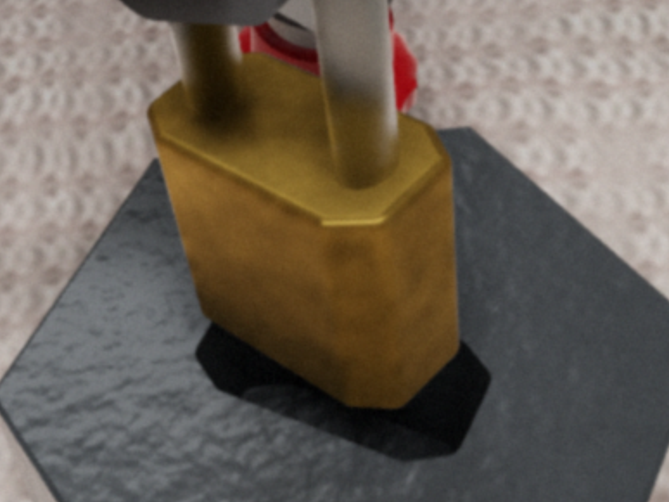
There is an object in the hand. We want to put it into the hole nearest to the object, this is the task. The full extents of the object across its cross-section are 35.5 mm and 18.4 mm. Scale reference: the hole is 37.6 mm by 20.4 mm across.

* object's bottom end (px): (320, 317)
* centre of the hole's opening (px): (339, 364)
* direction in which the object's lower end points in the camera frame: [0.22, 0.62, 0.75]
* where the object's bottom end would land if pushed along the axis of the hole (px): (321, 353)
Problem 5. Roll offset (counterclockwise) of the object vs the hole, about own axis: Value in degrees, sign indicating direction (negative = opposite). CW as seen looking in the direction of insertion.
-17
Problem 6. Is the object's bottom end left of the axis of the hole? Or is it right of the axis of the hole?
left
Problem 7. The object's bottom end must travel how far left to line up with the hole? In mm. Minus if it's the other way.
-2.5
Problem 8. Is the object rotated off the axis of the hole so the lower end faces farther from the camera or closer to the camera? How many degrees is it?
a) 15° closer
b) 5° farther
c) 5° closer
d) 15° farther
c
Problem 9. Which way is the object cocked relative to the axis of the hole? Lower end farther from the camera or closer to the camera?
closer
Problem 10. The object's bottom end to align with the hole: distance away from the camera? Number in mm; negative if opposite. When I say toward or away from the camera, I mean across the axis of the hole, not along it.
-1.8
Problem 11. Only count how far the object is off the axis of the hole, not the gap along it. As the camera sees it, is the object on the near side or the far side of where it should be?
the far side
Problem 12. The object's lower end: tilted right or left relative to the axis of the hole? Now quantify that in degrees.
6° right
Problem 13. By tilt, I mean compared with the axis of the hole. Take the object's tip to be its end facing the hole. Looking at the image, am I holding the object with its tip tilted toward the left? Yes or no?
No
